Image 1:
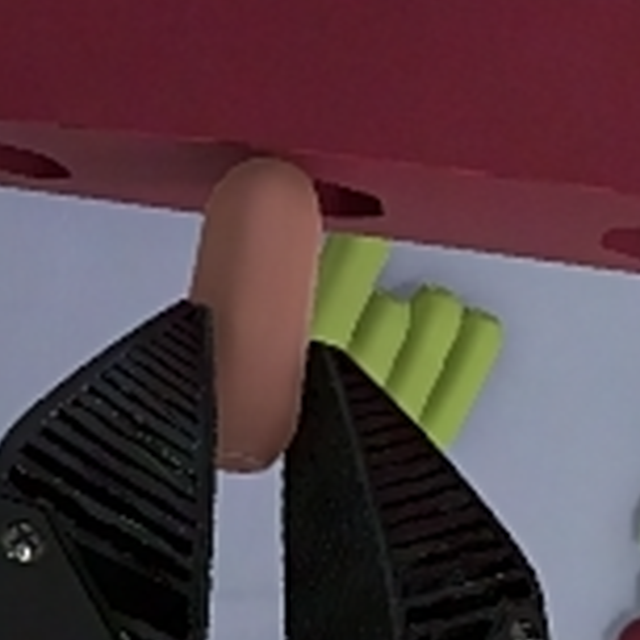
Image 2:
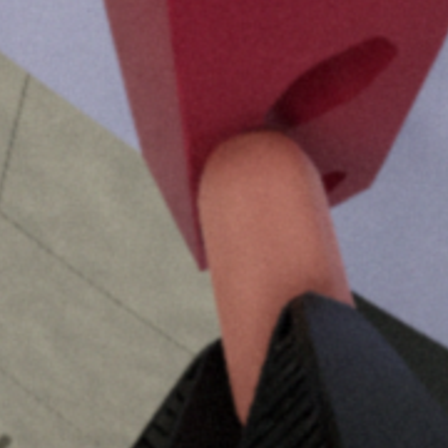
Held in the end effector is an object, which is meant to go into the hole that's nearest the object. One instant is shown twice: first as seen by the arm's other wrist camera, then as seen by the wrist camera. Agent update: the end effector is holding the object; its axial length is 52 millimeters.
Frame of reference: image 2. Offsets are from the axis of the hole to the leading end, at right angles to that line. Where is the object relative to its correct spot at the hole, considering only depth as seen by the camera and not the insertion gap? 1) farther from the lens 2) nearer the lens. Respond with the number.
1
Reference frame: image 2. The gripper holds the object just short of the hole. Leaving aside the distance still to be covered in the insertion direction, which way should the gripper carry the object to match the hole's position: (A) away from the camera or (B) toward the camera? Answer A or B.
B
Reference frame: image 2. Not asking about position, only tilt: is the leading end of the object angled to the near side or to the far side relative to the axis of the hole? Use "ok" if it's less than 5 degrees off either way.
far side
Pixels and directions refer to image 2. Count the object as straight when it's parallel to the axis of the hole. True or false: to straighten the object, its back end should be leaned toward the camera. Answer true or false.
false
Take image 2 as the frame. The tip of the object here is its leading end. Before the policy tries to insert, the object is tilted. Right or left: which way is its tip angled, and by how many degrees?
Right, 14 degrees
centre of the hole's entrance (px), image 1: (318, 199)
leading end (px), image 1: (271, 178)
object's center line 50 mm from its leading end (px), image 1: (227, 448)
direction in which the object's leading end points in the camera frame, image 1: [0.13, -0.85, 0.50]
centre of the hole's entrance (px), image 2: (332, 85)
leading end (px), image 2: (250, 148)
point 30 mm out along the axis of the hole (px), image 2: (425, 234)
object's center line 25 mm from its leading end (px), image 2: (280, 285)
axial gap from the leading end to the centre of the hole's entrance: 0.2 cm
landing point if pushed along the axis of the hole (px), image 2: (245, 139)
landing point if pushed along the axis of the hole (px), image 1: (273, 168)
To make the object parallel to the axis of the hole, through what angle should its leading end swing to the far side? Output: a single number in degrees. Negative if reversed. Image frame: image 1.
-17
